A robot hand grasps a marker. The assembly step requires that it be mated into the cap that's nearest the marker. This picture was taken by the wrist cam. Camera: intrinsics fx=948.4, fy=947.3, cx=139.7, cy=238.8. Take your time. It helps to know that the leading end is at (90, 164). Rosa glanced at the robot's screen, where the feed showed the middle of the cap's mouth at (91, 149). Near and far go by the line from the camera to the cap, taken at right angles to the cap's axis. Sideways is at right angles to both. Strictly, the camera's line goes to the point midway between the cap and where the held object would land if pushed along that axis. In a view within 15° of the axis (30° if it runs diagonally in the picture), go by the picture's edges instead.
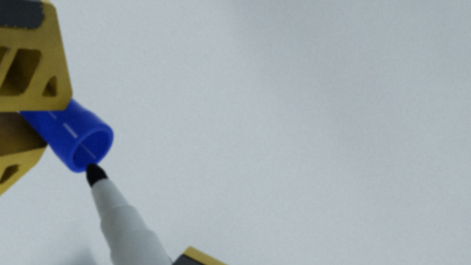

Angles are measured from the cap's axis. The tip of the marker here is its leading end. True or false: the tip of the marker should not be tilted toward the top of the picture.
True
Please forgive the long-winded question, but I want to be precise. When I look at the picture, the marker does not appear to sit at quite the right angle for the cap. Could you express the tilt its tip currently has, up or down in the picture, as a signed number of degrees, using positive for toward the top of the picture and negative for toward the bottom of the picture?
+12°
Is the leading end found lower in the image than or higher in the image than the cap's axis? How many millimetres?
lower, 3 mm
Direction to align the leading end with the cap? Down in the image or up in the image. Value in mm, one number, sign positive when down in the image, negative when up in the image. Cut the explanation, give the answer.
-3
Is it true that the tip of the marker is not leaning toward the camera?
Yes
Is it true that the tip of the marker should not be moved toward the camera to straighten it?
No
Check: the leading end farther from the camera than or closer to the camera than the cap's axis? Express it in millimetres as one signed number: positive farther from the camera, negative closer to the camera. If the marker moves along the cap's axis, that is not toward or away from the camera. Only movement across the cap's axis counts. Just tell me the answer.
0
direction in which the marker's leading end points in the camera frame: [-0.36, -0.66, 0.66]
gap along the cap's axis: 3 mm
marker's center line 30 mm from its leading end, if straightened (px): (174, 246)
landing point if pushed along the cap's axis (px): (82, 157)
